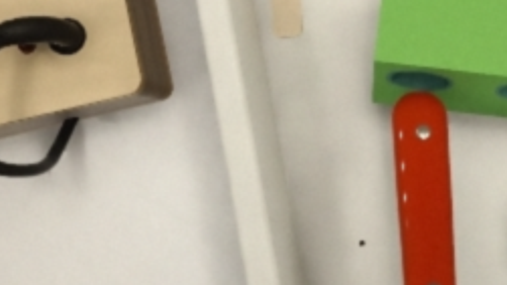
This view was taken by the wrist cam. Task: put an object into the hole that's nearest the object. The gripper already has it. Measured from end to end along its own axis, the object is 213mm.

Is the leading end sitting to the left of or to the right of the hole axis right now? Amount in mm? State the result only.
0.3 mm left
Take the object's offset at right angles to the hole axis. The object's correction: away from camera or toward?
Toward the camera.
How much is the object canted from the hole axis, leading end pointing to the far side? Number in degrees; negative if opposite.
+2
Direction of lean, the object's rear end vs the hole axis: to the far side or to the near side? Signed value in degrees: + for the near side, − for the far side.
+2
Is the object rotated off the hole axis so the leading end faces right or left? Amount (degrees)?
8° left
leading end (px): [417, 92]
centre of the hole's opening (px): [419, 80]
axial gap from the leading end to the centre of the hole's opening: 2.5 mm
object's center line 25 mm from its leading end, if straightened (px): [411, 162]
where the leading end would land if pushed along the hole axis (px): [418, 85]
